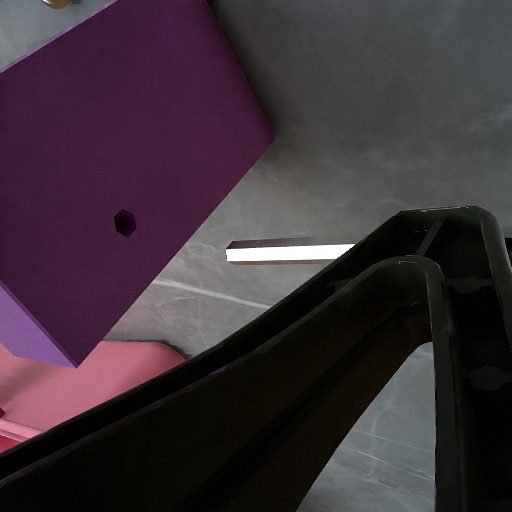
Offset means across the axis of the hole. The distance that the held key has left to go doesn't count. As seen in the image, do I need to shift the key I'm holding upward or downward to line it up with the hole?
upward
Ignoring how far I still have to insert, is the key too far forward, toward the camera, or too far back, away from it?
It's too far back.
